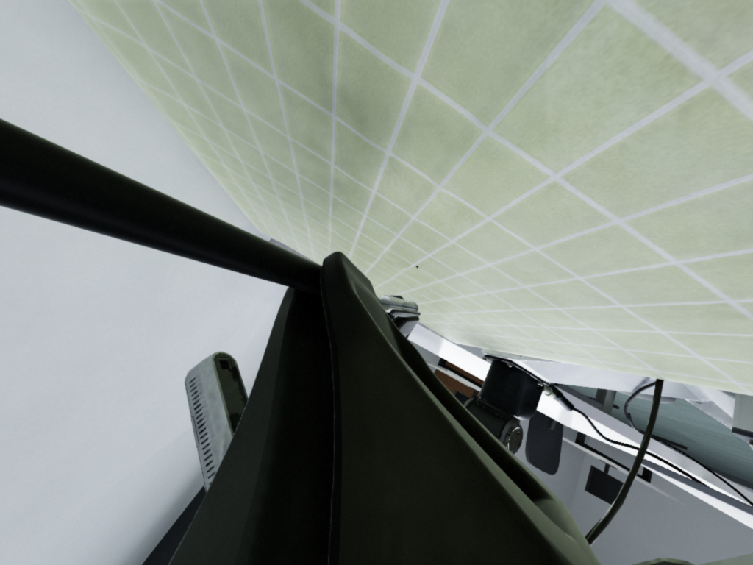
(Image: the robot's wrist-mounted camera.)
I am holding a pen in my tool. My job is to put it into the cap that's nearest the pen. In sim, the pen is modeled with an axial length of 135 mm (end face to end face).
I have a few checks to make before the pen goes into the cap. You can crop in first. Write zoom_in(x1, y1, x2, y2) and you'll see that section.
zoom_in(350, 260, 450, 360)
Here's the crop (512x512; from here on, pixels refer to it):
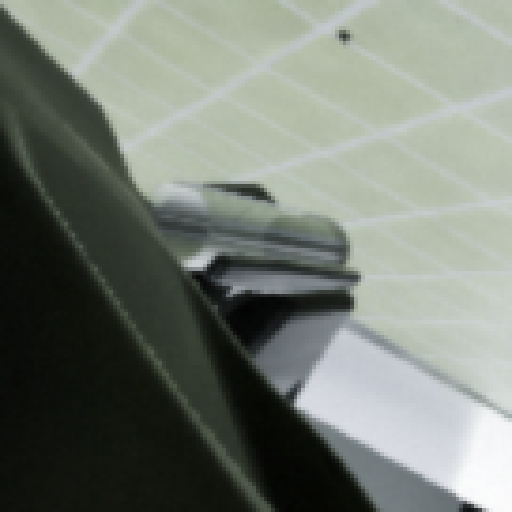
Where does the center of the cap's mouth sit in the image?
(173, 223)
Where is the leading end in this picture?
(146, 217)
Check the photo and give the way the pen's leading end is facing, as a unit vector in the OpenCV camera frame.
[0.35, 0.20, 0.92]
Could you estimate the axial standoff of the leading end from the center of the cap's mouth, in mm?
9
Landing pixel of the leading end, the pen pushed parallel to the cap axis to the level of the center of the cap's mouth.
(186, 224)
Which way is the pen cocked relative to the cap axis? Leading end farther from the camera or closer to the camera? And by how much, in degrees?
Can't tell exactly from this view: somewhere between 2.0° farther and 39.0° farther. I'd look again from closer, or from another side.
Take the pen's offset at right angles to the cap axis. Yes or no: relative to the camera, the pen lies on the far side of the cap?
No
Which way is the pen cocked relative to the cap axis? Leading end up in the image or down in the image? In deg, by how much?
Hard to tell from this view: somewhere between 1.0° up and 37.0° down. A closer look or another angle would help.
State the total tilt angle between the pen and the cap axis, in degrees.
10.9
